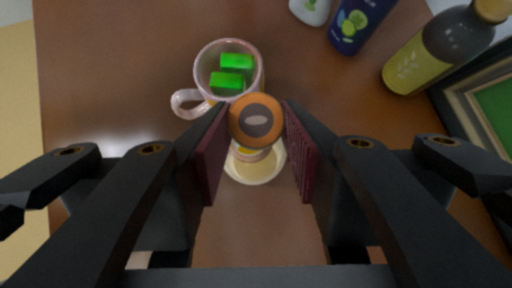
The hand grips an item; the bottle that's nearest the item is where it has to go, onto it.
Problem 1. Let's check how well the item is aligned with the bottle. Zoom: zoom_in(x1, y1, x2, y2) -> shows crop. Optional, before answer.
zoom_in(200, 80, 320, 200)
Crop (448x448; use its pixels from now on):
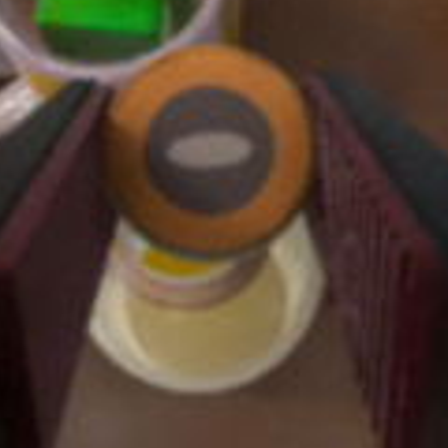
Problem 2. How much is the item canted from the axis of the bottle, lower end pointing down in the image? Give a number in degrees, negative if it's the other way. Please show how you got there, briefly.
Lower end at [210, 165]
10 mm back along its center line: [209, 154]
If it were straight, that would be at [208, 146]
The difference has a component of 8.3 px down in the image
At about 6.39 px/mm, that's 8.3 / 6.39 = 1.3 mm
Its rear end leans asin(1.3 / 10) = 7° that way, so its lower end points up in the image
=> -7
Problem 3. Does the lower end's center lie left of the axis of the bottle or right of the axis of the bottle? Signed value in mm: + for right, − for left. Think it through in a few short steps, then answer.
Lower end at [210, 165], bottle at [186, 219]
Gap along the axis ≈ 24.9 mm
Pushed straight on, it lands at [213, 202]
Its miss has a component of 26.9 px right
Scale that way ≈ 5.09 px/mm
Offset = 26.9 / 5.09 = 5.3 mm
=> 5.3
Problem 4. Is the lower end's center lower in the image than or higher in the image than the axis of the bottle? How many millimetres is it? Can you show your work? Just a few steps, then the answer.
Lower end at [210, 165], bottle at [186, 219]
Gap along the axis ≈ 24.9 mm
Pushed straight on, it lands at [213, 202]
Its miss has a component of 16.3 px up in the image
Scale that way ≈ 4.96 px/mm
Offset = 16.3 / 4.96 = 3.3 mm
=> Higher, 3.3 mm
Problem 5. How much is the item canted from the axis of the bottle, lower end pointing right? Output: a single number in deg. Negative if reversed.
-1
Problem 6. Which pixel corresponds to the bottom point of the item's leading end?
[210, 265]
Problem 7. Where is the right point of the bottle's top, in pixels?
[271, 218]
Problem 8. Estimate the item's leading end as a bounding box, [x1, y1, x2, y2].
[111, 68, 309, 264]
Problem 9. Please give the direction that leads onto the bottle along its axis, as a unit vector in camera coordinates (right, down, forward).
[0.02, 0.19, 0.98]
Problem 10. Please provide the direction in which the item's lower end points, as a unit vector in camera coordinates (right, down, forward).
[0.01, 0.06, 1.00]
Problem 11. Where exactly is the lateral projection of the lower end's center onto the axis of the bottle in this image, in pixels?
[177, 185]
